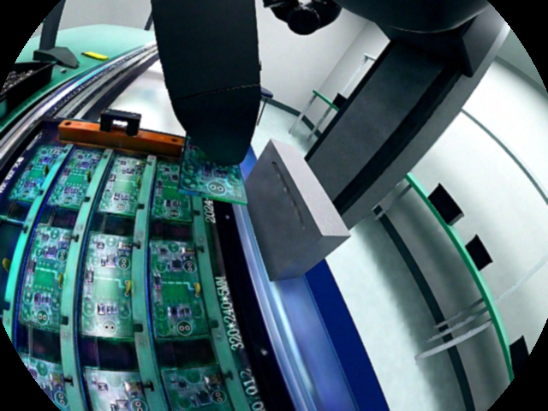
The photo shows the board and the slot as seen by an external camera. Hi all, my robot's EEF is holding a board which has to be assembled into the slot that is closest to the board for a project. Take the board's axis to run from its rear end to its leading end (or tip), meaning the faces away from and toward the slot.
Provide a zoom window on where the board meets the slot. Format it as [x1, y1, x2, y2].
[120, 10, 380, 270]
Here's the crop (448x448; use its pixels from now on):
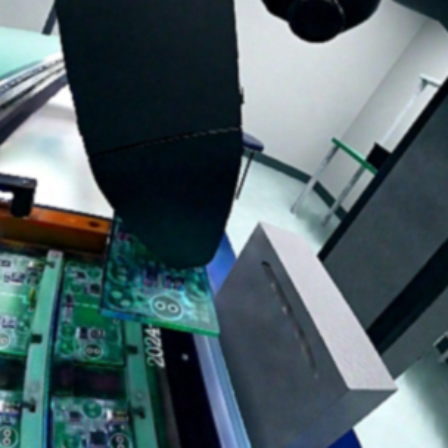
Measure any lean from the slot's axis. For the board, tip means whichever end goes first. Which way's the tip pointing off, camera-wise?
Toward the camera.
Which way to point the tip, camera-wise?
Away from the camera.
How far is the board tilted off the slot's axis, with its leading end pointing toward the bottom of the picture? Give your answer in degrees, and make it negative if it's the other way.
2.8
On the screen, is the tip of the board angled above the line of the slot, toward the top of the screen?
No
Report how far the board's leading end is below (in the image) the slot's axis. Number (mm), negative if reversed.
-11.6
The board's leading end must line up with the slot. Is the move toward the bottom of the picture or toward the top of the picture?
Down
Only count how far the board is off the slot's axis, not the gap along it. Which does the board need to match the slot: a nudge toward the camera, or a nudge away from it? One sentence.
It needs a nudge away from the camera.
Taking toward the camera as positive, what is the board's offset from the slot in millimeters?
9.1 mm
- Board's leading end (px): x=204, y=258
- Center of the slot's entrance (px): x=287, y=309
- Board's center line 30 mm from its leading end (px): x=115, y=235
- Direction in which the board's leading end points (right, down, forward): [0.83, 0.17, 0.53]
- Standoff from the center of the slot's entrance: 44.9 mm
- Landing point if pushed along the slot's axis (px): x=307, y=284
